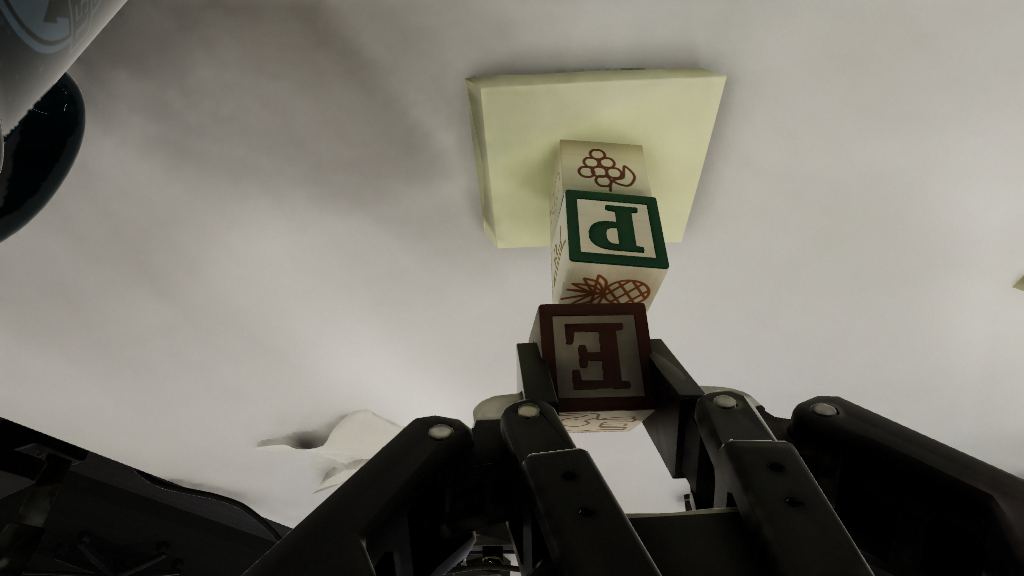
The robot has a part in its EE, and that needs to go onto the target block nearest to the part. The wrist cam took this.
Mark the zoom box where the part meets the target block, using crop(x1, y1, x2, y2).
crop(430, 190, 700, 460)
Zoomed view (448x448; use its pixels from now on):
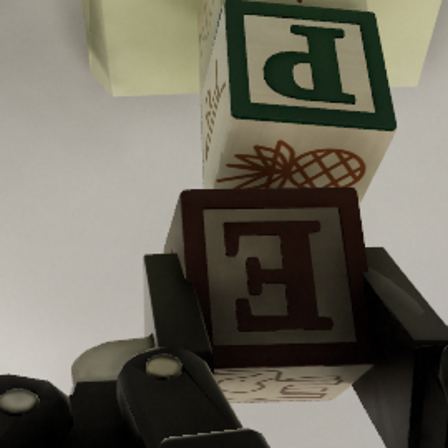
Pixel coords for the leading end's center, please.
[253, 219]
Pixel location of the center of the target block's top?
[295, 173]
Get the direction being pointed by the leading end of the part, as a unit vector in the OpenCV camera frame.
[-0.04, -0.91, 0.41]
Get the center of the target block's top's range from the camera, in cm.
18.7 cm
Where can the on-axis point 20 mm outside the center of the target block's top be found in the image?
[305, 266]
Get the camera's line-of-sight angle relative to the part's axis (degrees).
69.7°
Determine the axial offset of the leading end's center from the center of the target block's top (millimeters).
10.9 mm
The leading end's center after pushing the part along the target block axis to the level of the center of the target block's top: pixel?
[249, 170]
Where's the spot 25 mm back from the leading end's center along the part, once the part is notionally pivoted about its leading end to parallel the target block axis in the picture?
[262, 346]
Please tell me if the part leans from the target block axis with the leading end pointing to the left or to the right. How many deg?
Left, 0.9°
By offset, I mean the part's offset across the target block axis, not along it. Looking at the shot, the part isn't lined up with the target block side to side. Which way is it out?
Left
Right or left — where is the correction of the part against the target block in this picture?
Right
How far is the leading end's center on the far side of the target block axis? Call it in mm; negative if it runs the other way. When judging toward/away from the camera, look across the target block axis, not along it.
-2.1
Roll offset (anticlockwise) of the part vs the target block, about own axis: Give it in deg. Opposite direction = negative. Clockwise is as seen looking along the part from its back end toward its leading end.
2.4
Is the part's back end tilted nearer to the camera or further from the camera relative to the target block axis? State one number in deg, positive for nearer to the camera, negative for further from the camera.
-14.3
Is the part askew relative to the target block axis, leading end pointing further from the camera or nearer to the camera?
Nearer
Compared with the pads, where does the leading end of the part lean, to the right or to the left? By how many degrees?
Right, 0.7°
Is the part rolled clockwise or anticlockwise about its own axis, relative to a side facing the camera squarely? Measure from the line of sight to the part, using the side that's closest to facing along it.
Clockwise
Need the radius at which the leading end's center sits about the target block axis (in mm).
8.6 mm
